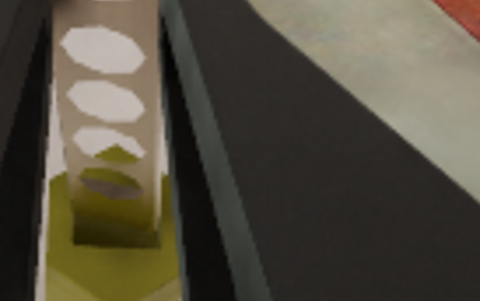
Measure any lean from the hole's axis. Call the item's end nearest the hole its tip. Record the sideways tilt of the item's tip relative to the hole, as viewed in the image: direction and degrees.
Right, 5°

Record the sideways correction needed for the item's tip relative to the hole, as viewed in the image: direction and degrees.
Left, 5°

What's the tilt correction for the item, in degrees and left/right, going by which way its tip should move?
5° left

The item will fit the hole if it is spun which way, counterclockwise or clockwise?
counterclockwise

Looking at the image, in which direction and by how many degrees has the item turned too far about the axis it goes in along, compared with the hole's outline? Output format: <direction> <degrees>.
clockwise 12

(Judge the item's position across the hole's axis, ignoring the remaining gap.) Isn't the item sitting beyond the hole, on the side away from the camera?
Yes

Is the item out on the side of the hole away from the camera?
Yes
